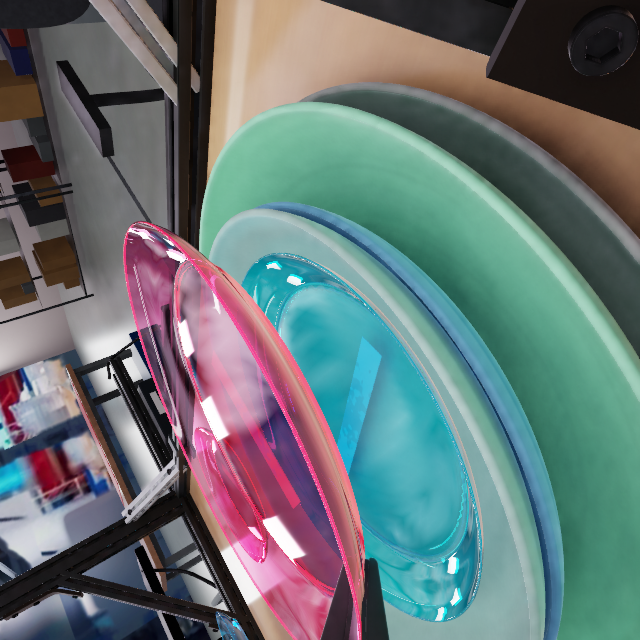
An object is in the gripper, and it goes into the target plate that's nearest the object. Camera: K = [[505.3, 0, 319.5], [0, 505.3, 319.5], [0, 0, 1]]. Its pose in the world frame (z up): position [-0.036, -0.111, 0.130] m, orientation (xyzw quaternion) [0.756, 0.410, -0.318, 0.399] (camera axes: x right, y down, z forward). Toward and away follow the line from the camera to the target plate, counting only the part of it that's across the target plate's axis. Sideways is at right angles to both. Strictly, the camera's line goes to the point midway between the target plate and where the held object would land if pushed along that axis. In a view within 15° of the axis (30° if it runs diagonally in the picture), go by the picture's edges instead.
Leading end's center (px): (253, 426)
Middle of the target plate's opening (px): (317, 453)
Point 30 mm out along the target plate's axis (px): (252, 490)
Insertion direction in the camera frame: [0.81, -0.34, 0.48]
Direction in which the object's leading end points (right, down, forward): [0.81, -0.36, 0.46]
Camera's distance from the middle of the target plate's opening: 21.1 cm
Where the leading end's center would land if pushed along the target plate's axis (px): (308, 398)
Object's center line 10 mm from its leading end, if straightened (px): (228, 439)

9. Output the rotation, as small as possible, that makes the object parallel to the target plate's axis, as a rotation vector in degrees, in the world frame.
[-1, 0, 0]

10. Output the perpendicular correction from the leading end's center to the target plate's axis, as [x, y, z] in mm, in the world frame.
[20.8, -17.2, 0.0]

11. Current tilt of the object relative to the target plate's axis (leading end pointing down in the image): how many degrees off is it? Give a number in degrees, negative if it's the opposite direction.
0

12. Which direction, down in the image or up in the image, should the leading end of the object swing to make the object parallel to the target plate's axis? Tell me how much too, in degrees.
0°

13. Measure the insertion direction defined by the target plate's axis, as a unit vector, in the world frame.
[0.00, 0.00, -1.00]

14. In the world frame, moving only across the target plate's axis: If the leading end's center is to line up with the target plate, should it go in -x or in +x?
+x

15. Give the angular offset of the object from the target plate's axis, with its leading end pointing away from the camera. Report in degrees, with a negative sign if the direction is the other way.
-1

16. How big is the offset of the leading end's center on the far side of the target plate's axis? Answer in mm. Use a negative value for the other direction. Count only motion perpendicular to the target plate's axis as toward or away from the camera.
-17.8

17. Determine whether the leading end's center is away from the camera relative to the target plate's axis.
No

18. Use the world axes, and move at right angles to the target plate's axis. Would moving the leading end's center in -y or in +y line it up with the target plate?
-y
